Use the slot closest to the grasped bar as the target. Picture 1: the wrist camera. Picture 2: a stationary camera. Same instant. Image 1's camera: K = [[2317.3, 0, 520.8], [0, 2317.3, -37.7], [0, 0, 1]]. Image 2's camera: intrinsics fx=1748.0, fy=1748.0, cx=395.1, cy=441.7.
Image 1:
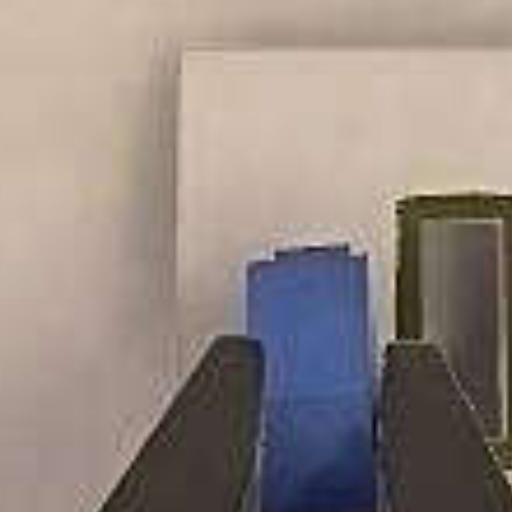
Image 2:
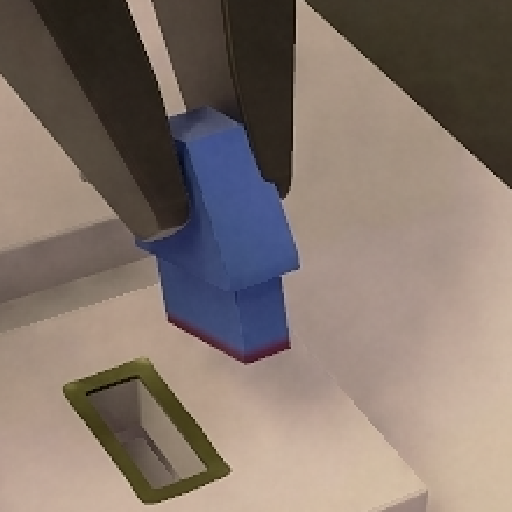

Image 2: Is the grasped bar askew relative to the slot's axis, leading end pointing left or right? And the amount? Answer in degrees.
6° right
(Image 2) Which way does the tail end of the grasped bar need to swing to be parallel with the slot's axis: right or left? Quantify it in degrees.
6° right
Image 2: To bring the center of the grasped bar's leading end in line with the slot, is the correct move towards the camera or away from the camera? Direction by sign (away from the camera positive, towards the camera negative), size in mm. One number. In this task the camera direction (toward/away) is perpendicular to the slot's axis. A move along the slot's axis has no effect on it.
-6.9
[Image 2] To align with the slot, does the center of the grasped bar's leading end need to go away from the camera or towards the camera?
Towards
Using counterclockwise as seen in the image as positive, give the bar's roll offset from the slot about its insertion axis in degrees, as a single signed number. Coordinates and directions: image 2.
6
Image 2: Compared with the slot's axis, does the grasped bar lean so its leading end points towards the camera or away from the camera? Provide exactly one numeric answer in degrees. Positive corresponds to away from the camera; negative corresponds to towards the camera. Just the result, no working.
-16
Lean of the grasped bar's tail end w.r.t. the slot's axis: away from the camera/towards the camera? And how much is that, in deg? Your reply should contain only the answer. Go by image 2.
16° away
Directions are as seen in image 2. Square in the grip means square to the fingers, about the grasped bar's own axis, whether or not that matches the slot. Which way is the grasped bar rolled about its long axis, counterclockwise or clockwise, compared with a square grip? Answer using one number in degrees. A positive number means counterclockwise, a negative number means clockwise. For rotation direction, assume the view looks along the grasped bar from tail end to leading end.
+8
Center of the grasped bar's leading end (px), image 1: (324, 351)
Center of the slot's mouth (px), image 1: (464, 329)
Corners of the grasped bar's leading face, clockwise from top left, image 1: (274, 249), (351, 241), (373, 451), (297, 459)
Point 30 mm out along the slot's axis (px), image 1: (484, 323)
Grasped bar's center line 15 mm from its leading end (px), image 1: (318, 409)
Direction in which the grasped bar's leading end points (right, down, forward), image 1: [-0.06, -0.13, 0.99]
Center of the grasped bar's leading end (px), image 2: (227, 334)
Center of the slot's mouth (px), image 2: (145, 430)
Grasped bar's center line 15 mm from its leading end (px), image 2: (210, 217)
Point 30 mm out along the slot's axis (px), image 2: (134, 227)
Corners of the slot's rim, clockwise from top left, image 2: (82, 392), (138, 373), (211, 469), (153, 491)
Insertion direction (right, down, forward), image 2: [-0.06, 0.73, 0.68]
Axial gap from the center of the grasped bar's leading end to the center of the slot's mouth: 8.8 mm
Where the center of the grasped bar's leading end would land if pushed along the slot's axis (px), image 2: (228, 389)
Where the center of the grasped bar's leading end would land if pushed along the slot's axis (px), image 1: (325, 351)
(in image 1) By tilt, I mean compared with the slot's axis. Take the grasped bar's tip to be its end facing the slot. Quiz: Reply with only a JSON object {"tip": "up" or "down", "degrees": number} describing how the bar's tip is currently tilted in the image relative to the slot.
{"tip": "up", "degrees": 17}
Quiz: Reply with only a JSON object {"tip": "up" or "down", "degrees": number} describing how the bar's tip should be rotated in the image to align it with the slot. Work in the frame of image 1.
{"tip": "down", "degrees": 17}
